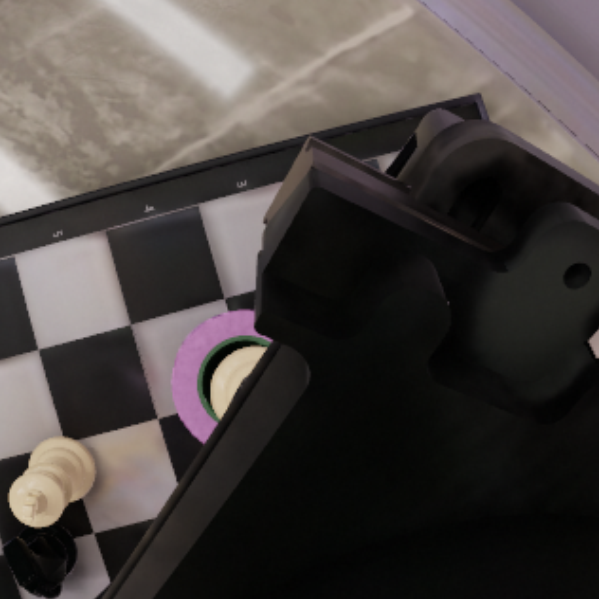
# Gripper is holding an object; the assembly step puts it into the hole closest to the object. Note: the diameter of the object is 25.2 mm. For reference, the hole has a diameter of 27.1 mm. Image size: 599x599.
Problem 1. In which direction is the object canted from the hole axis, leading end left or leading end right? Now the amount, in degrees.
Unclear from this view: probably between 38 deg left and 9 deg right. I'd look again from closer, or from another side.
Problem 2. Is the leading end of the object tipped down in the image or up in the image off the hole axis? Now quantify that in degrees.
Can't tell exactly from this view: probably between 31 deg up and 16 deg down. I'd look again from closer, or from another side.
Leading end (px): x=253, y=390
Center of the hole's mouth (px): x=245, y=383
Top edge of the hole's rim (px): x=245, y=340
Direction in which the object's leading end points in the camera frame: [-0.21, 0.06, 0.98]
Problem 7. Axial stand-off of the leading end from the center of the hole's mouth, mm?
Can't tell exactly from nearly end-on: roughly 8 to 32 mm. A side view would help.
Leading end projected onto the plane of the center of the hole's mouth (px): x=246, y=384
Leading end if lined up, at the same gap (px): x=252, y=389
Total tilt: 8 deg
